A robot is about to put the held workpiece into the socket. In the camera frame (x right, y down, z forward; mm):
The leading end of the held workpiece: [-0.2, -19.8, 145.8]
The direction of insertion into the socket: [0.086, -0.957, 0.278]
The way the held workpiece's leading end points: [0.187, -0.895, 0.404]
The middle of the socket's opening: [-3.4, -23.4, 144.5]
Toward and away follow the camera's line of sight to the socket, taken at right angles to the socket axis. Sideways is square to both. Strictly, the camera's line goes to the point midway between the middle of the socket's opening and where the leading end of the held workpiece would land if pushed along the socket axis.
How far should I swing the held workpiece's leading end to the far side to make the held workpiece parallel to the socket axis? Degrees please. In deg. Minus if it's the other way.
-8

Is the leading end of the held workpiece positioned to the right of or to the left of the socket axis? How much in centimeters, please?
0.36 cm right

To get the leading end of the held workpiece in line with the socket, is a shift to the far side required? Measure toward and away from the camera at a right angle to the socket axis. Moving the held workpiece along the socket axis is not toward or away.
No

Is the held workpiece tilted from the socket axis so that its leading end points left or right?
Right
